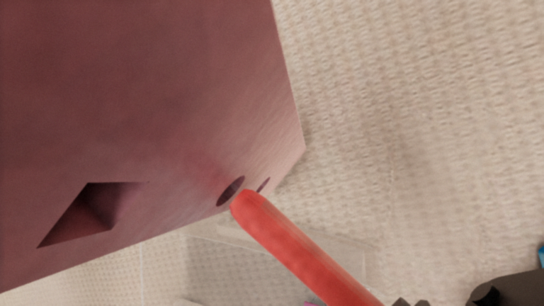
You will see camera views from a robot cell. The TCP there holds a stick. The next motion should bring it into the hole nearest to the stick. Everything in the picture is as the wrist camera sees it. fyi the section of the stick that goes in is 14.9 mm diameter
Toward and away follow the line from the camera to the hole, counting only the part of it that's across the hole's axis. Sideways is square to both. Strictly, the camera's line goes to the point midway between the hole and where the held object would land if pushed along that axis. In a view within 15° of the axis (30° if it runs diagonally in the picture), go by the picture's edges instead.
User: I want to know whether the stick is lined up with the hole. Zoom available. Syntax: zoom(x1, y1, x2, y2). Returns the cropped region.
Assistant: zoom(200, 116, 390, 306)
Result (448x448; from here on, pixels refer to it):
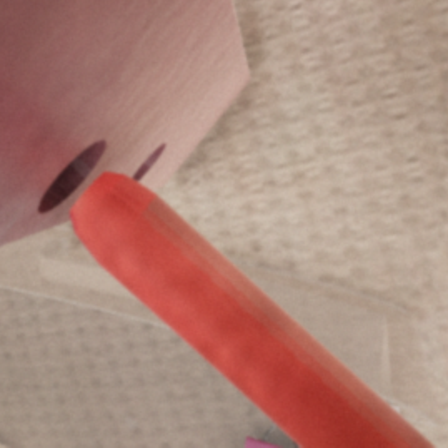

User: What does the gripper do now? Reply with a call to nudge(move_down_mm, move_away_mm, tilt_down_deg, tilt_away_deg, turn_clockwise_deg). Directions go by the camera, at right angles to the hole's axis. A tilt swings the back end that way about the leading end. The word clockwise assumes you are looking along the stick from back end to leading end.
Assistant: nudge(-0.2, -3.5, -1, -7, 0)

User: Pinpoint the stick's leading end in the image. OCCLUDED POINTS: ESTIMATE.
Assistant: (87, 191)

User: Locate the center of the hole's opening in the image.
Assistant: (73, 176)

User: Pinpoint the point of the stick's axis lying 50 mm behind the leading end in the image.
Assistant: (314, 403)

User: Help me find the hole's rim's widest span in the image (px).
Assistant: 98 px

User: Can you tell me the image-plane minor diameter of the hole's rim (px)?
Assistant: 22 px

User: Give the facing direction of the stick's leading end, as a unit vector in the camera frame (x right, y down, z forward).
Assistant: [-0.74, -0.66, 0.10]

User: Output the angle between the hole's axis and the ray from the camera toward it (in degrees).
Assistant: 76°

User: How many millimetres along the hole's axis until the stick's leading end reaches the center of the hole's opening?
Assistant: 2.7 mm

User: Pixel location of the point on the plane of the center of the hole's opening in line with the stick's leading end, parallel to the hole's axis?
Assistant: (76, 180)

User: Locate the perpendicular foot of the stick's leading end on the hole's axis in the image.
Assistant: (85, 187)

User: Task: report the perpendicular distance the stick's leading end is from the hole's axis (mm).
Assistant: 3.5 mm
